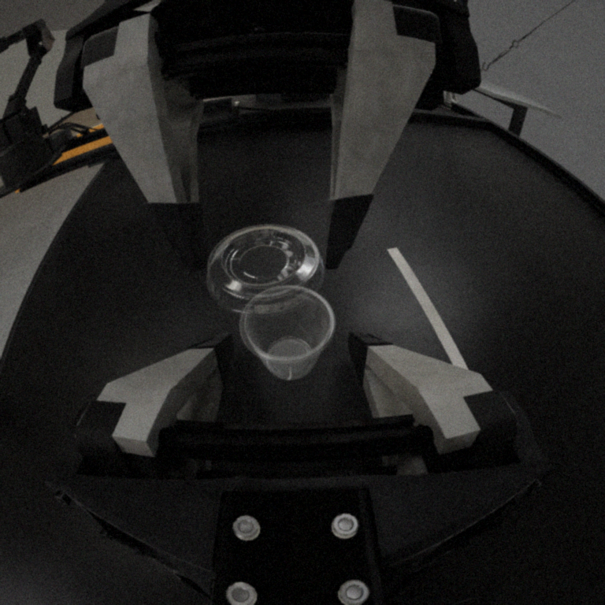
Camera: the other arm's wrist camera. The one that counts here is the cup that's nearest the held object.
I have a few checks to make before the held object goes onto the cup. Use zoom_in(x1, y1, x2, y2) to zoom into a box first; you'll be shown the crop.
zoom_in(140, 190, 400, 450)
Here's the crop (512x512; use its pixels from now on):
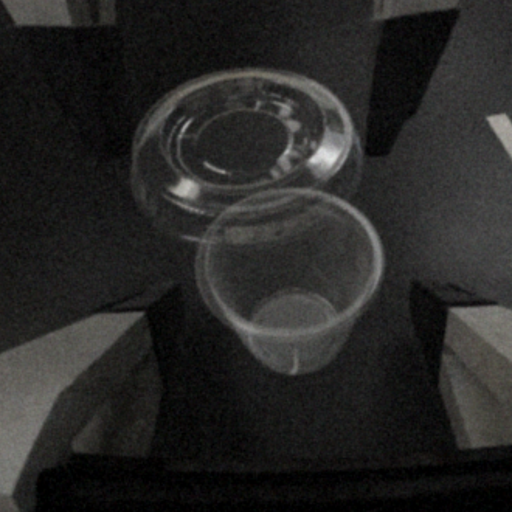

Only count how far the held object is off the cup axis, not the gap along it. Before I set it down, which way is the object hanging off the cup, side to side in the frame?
Left

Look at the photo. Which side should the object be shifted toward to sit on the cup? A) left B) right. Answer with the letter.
B

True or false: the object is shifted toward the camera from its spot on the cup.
False

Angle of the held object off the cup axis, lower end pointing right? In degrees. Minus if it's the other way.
-1

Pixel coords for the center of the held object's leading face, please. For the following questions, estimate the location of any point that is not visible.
[245, 157]

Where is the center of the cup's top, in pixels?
[289, 255]

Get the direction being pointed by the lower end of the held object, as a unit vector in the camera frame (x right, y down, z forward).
[0.00, 0.65, 0.76]

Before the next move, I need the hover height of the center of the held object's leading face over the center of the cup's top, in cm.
2.7 cm

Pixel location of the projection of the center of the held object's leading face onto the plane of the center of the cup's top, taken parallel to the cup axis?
[257, 240]
